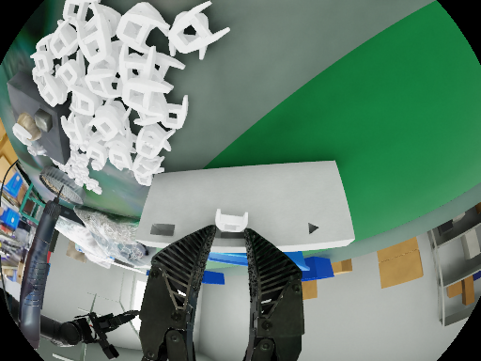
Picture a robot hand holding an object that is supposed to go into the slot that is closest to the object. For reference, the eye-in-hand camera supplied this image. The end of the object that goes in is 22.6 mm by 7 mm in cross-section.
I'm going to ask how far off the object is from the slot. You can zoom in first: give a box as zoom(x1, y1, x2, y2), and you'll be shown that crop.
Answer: zoom(180, 190, 280, 290)
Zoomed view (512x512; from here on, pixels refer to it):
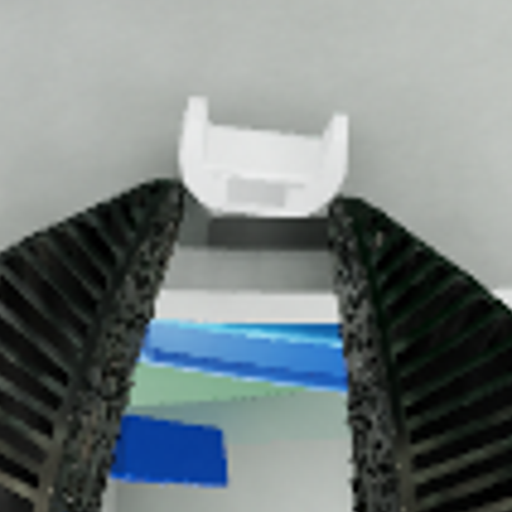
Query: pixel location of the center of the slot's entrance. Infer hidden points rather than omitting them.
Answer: (257, 214)
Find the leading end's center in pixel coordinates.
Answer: (256, 194)
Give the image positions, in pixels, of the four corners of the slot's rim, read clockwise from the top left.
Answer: (180, 181), (343, 179), (340, 249), (173, 248)
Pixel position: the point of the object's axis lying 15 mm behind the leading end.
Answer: (260, 164)
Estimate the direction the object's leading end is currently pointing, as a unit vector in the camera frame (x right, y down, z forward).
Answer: [-0.10, 0.53, 0.84]
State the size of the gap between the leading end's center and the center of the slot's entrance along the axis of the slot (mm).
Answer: 5 mm
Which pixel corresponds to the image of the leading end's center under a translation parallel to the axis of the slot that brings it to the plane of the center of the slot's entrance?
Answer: (262, 204)
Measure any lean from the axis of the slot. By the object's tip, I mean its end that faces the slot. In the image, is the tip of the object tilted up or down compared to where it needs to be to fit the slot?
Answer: up
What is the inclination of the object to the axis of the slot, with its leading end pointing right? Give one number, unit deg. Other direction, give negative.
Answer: -16
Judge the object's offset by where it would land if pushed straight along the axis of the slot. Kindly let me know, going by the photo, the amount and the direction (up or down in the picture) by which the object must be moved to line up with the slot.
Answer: Down, 2 mm
